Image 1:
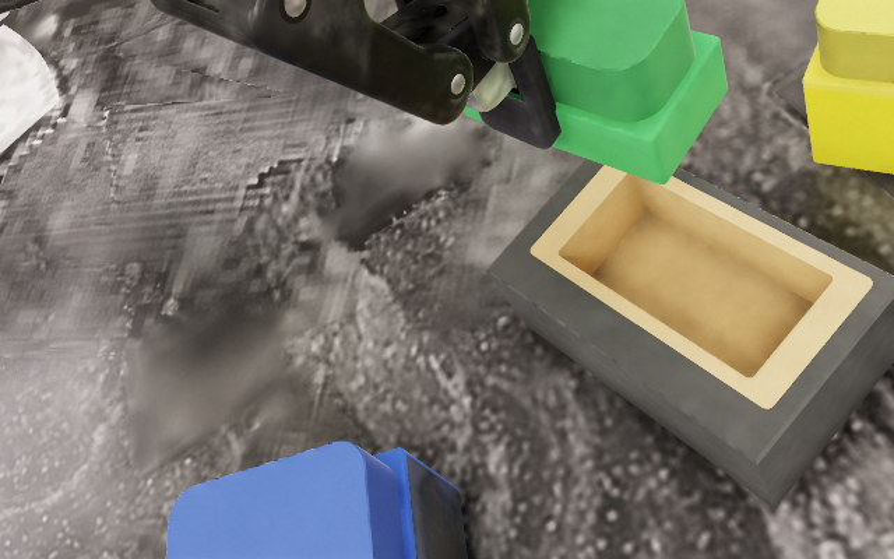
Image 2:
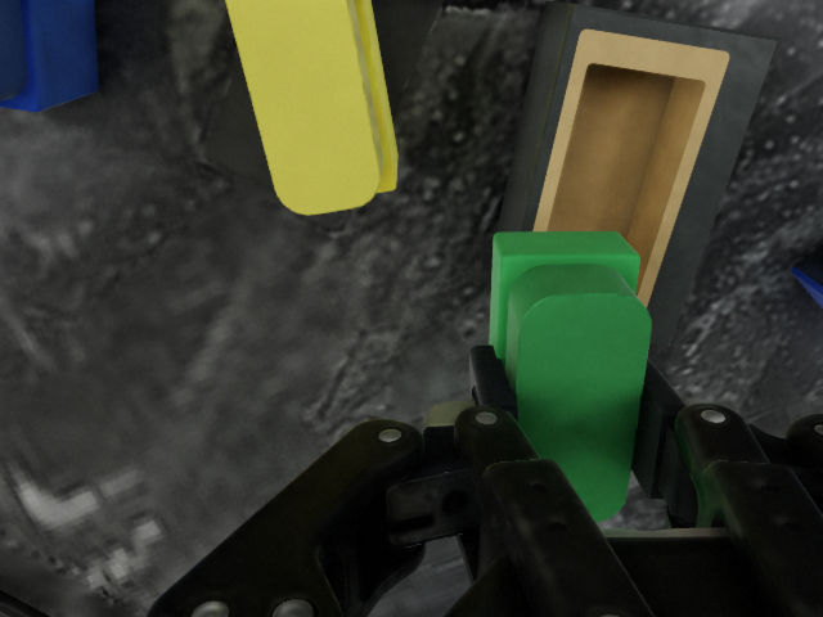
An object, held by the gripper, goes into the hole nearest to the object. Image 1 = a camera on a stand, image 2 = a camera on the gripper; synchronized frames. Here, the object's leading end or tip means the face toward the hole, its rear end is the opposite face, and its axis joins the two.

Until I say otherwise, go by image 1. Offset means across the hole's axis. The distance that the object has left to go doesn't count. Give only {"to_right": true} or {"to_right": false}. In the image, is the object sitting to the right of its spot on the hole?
{"to_right": false}
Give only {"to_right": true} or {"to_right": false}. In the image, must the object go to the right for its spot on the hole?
{"to_right": true}
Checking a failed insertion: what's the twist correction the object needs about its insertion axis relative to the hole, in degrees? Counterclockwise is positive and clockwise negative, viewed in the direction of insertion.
-9°
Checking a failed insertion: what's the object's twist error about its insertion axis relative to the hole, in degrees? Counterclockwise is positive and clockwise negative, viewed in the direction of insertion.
9°
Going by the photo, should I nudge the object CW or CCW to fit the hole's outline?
Nudge it 9° CW.
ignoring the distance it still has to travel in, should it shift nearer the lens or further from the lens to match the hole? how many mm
nearer the lens, 40 mm
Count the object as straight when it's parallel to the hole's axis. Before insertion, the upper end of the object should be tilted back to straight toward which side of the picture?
Left
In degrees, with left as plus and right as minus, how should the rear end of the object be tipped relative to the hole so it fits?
+2°
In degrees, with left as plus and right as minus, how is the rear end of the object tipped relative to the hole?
-2°
